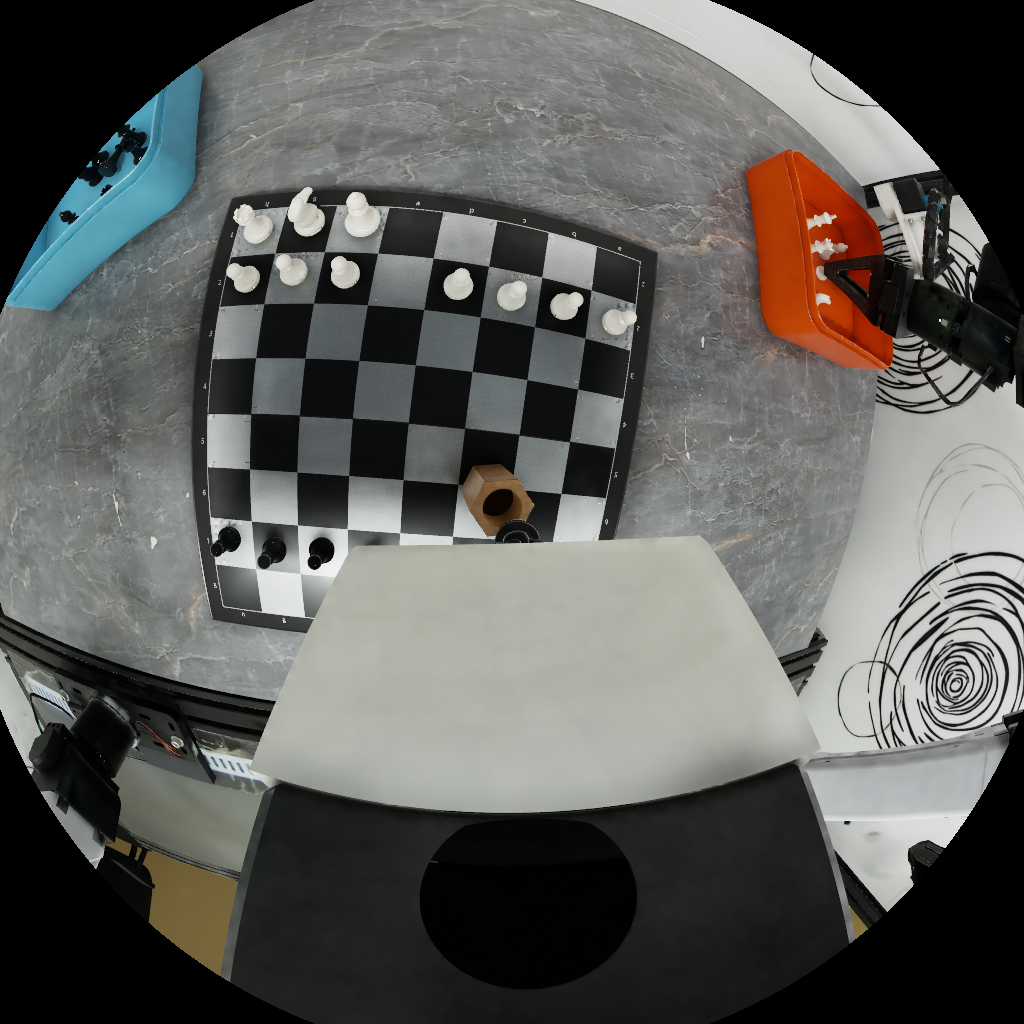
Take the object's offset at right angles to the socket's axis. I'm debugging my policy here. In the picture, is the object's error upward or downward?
Downward

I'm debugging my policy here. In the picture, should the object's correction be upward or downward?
Upward

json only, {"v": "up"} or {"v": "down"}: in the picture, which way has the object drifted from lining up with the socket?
{"v": "down"}

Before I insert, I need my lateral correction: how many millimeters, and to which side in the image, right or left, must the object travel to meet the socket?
0.9 mm, left

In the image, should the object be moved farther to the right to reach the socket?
No

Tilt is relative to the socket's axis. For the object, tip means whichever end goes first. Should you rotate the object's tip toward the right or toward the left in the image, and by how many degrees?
Toward the left, 12°

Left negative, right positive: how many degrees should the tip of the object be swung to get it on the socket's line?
-12°

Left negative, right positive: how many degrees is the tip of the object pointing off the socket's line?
12°
